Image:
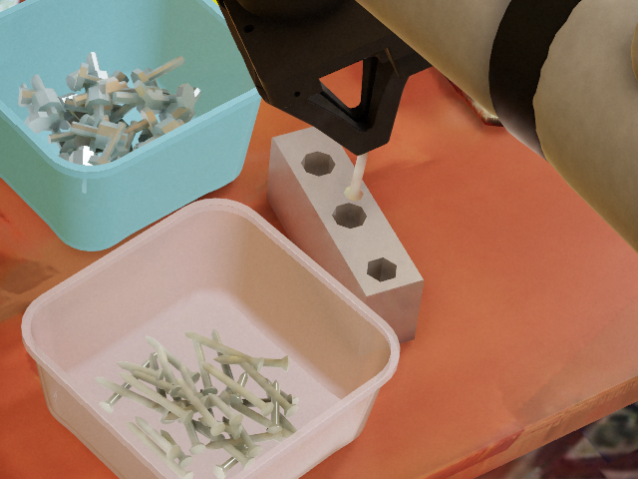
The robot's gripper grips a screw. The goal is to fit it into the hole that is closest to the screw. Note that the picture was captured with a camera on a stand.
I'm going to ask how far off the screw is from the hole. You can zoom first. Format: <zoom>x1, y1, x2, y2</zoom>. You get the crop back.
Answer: <zoom>290, 100, 440, 250</zoom>
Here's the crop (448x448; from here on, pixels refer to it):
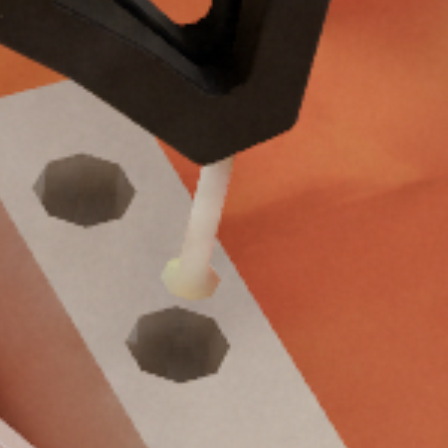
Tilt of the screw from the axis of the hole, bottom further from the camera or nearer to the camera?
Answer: nearer
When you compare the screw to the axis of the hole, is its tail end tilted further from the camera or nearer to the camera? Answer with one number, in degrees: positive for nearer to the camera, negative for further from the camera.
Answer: -6
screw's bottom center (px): [188, 285]
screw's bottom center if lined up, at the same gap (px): [187, 271]
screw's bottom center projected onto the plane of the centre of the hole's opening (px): [179, 358]
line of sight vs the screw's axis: 50°
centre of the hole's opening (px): [177, 344]
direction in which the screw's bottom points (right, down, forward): [-0.17, 0.73, 0.66]
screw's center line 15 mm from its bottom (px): [208, 202]
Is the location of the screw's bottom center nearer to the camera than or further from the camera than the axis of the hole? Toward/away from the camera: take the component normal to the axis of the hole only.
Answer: nearer
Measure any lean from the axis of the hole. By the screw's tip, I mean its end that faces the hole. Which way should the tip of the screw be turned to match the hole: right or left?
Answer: Right
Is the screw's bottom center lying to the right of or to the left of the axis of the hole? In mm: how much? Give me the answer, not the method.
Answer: right, 0.4 mm
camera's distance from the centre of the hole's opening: 100.8 cm
